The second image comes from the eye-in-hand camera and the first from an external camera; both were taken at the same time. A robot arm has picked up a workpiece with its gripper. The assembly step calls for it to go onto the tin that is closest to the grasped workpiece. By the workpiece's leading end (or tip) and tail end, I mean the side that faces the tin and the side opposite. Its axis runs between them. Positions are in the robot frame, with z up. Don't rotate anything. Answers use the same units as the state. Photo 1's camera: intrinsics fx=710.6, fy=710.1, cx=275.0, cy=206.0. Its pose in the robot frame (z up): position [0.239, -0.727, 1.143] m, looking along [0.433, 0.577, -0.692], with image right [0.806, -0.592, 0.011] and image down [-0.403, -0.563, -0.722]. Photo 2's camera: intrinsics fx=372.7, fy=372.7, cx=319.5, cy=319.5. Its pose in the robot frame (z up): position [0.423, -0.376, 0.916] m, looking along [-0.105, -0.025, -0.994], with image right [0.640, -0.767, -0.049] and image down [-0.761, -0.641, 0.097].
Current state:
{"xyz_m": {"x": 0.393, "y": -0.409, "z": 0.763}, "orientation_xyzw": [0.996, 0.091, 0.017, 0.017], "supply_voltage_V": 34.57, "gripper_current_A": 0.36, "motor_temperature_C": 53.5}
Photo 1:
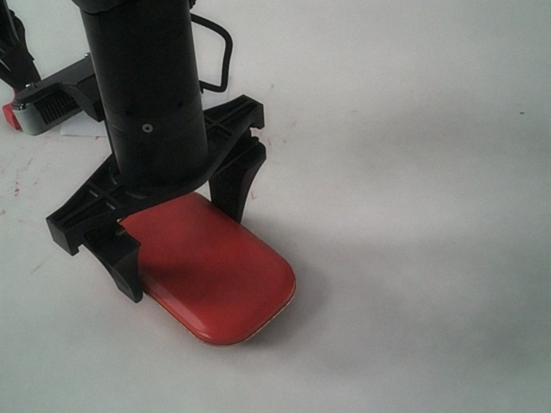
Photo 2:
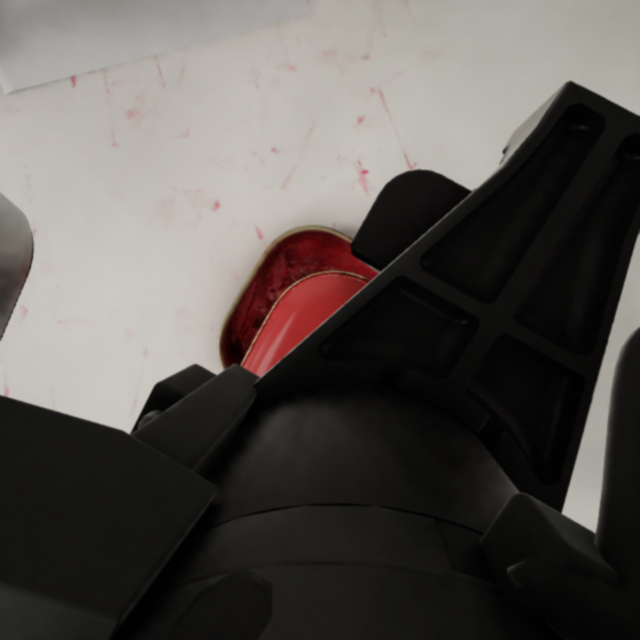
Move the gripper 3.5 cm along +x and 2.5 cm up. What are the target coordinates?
{"x": 0.428, "y": -0.409, "z": 0.788}
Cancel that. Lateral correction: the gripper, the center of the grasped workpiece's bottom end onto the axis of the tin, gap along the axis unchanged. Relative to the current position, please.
{"x": 0.009, "y": 0.020, "z": 0.000}
